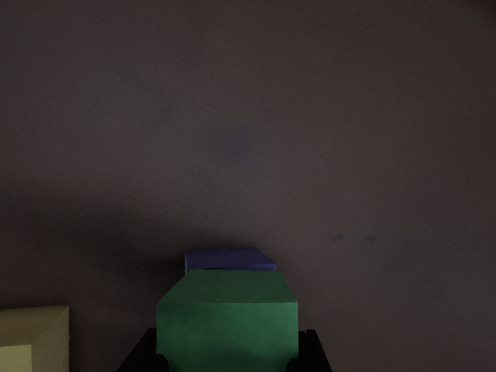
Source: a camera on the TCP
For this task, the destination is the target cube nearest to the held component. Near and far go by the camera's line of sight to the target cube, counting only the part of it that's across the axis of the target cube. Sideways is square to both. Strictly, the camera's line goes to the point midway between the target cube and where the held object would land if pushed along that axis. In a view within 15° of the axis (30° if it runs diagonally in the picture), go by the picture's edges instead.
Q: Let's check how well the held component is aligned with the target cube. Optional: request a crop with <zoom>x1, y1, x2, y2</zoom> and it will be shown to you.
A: <zoom>140, 192, 320, 372</zoom>
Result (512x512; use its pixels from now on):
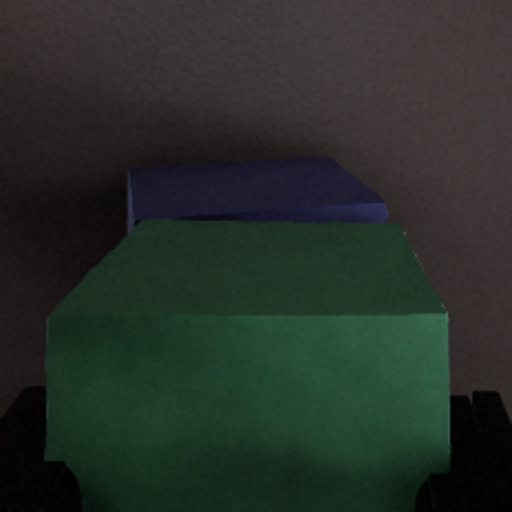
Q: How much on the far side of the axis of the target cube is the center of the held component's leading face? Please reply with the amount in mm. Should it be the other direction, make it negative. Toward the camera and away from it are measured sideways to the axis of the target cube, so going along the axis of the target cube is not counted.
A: -0.7
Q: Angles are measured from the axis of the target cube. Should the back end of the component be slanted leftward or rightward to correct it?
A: It should be slanted rightward.
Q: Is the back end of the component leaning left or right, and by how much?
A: Left, 12°
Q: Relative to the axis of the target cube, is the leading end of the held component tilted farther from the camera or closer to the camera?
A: farther
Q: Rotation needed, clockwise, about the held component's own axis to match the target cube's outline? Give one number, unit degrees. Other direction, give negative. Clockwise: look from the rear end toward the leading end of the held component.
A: 0
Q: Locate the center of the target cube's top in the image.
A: (265, 340)
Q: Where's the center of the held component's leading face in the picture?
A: (270, 355)
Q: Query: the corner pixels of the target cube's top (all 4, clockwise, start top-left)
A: (132, 216), (389, 200), (391, 457), (132, 491)
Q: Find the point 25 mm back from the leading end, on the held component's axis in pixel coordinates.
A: (263, 407)
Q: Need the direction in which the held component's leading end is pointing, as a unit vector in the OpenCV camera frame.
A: [0.01, 0.04, 1.00]
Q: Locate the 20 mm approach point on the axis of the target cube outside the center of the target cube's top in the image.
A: (282, 379)
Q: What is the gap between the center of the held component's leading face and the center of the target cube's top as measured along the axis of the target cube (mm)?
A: 9.2
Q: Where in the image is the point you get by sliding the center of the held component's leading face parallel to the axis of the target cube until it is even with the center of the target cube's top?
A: (262, 339)
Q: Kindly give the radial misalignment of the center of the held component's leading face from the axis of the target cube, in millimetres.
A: 0.8
